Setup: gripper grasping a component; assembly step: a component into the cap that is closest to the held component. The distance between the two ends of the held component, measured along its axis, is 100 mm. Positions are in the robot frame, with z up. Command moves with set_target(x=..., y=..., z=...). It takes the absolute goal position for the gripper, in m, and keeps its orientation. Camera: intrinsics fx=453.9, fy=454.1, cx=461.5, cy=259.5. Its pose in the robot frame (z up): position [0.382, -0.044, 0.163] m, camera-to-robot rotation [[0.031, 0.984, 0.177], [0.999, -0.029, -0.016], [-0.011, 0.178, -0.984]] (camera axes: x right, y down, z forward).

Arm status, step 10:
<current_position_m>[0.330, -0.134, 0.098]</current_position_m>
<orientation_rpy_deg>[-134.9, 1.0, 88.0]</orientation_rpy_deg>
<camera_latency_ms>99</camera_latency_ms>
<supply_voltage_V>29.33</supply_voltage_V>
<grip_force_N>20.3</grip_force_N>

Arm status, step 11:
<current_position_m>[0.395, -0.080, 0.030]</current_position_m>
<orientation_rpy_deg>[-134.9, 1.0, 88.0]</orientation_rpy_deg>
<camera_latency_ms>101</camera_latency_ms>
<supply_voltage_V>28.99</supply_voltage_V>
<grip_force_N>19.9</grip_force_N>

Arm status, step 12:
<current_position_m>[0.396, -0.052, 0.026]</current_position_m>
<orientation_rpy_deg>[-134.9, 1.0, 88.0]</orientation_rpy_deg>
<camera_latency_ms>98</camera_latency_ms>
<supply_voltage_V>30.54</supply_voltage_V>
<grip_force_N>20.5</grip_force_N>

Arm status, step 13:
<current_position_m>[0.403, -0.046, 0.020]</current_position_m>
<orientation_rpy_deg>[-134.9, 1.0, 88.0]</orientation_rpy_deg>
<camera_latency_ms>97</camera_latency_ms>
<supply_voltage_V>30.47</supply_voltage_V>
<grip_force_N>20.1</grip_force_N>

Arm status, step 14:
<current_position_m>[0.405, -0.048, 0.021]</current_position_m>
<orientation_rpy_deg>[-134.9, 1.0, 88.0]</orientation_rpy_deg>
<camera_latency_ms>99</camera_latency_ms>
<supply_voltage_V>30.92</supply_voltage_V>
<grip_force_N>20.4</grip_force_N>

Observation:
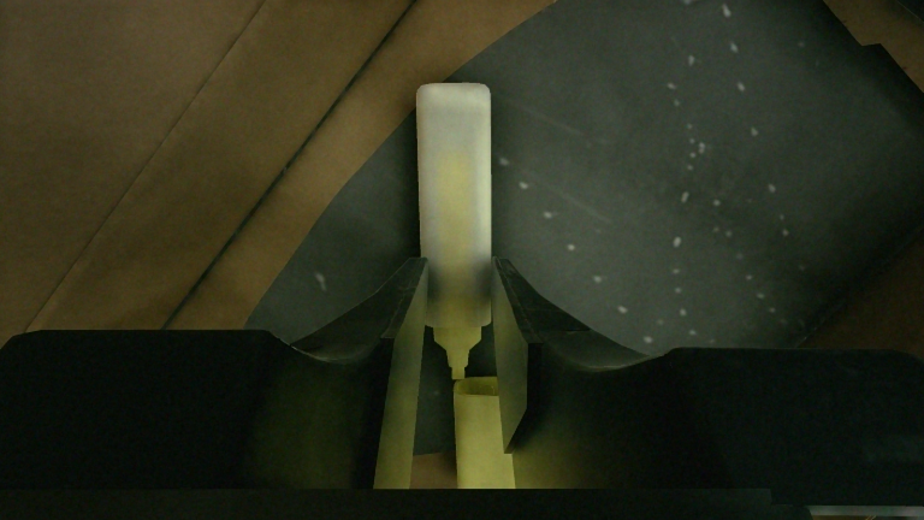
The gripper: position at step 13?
[0.403, -0.046, 0.020]
